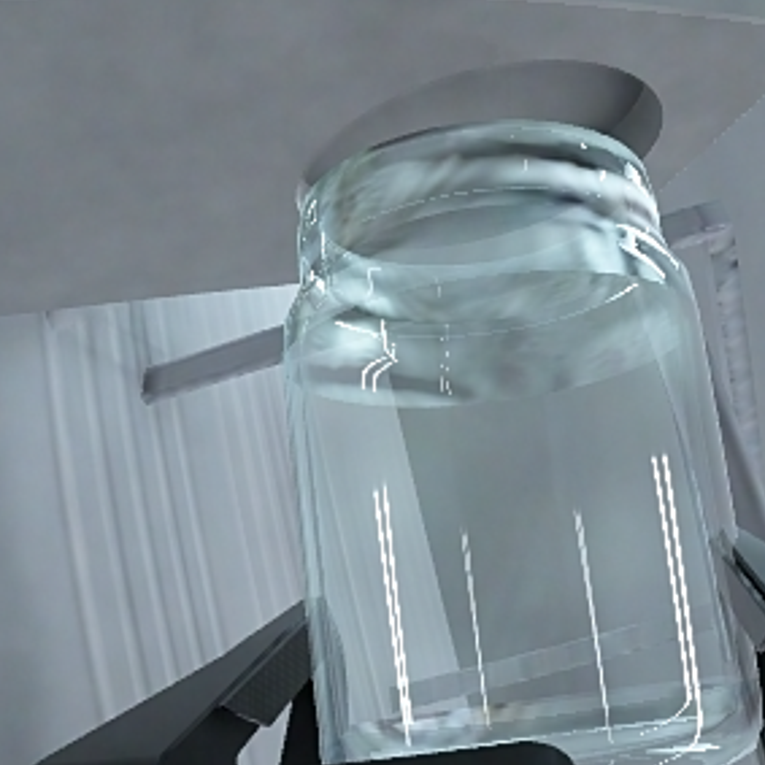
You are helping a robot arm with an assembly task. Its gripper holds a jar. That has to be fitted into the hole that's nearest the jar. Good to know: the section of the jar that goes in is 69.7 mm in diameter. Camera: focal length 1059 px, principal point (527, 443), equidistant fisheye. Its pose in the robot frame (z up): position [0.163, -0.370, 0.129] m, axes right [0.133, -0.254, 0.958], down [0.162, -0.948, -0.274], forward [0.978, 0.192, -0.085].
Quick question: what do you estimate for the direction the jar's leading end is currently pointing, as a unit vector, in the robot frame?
[0.03, 0.99, 0.12]
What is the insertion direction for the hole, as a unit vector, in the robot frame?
[0.00, 1.00, 0.00]
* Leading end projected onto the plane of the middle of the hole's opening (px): (469, 187)
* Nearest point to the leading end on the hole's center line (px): (487, 185)
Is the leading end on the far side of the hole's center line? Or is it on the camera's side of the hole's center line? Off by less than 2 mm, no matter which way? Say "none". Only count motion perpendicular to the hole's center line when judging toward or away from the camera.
Far side
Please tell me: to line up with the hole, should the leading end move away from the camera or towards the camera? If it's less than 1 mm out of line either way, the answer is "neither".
Towards
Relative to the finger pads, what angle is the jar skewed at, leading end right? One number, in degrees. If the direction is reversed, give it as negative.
1.1
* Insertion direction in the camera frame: [-0.25, -0.95, 0.19]
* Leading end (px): (474, 205)
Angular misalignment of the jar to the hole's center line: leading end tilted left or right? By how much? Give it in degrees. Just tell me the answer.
Right, 7.1°
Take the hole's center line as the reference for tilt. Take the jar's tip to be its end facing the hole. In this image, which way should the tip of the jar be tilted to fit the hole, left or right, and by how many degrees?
Left, 7.1 degrees
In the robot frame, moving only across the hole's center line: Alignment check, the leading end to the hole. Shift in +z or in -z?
+z
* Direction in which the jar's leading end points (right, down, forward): [-0.13, -0.97, 0.21]
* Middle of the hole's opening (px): (482, 166)
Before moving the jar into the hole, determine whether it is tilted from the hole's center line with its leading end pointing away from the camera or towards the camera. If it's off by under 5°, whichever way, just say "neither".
neither
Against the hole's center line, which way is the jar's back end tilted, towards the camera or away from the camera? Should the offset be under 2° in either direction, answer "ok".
ok
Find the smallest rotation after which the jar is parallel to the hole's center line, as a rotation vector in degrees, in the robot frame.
[-7, 0, 2]
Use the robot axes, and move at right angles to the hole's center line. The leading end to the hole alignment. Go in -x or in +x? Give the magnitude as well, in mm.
-x, 7.1 mm
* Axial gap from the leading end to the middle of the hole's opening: 4.0 mm
